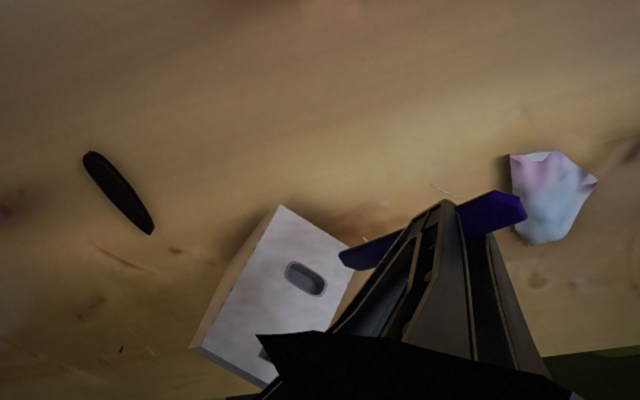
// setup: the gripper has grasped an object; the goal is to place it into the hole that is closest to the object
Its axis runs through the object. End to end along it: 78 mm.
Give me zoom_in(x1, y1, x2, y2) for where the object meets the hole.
zoom_in(260, 170, 440, 350)
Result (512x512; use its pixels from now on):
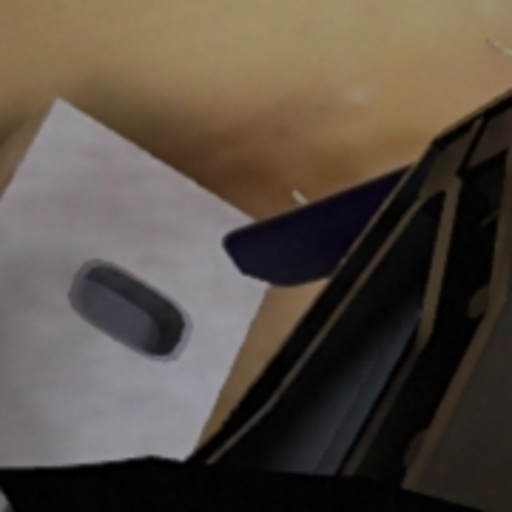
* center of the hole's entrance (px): [131, 310]
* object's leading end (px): [248, 265]
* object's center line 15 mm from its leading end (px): [312, 242]
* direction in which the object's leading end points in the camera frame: [-0.44, 0.27, 0.85]
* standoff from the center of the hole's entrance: 33.8 mm
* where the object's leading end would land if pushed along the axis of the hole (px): [150, 307]
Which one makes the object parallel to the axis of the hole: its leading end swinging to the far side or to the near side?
far side
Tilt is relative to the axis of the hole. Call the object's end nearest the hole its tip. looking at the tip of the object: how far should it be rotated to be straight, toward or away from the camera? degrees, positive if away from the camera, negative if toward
+4°
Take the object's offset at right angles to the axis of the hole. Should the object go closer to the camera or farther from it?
Closer
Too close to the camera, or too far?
Too far.
